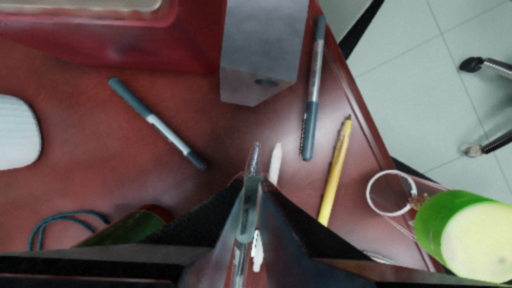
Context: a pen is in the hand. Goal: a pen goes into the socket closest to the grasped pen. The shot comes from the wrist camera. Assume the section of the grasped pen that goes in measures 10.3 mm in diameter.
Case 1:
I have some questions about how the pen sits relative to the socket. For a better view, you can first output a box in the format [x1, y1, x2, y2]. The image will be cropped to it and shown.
[160, 60, 350, 250]
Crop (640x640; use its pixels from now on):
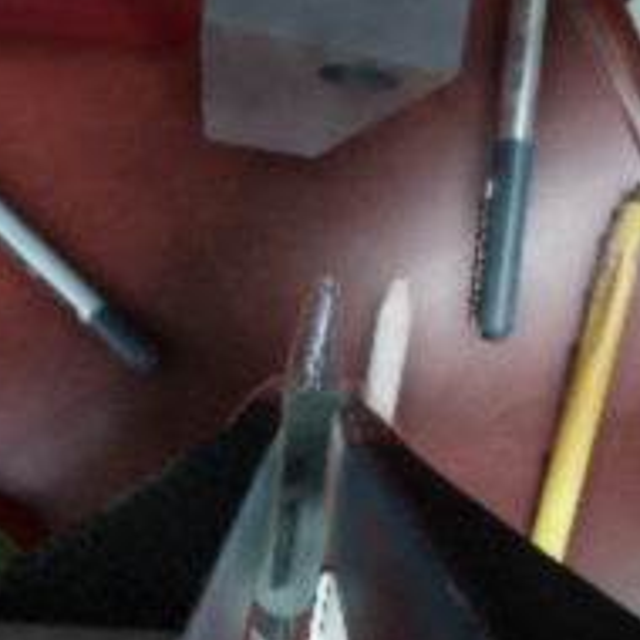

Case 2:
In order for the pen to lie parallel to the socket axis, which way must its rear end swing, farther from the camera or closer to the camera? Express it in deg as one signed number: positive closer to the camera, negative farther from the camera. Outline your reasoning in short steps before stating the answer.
If it were straight, the pen would be seen about 94° from end-on
It's seen about 100° from end-on
Its rear end leans 100 - 94 = 6° farther from the camera, so its leading end points closer to the camera
=> 6
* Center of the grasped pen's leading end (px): (327, 276)
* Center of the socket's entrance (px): (358, 78)
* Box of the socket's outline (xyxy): [317, 64, 399, 90]
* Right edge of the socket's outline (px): (399, 84)
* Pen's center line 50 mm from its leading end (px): (288, 566)
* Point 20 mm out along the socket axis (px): (338, 215)
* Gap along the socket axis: 29.2 mm
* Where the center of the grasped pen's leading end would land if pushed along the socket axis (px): (356, 78)
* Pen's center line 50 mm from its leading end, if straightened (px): (283, 588)
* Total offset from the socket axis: 0.3 mm
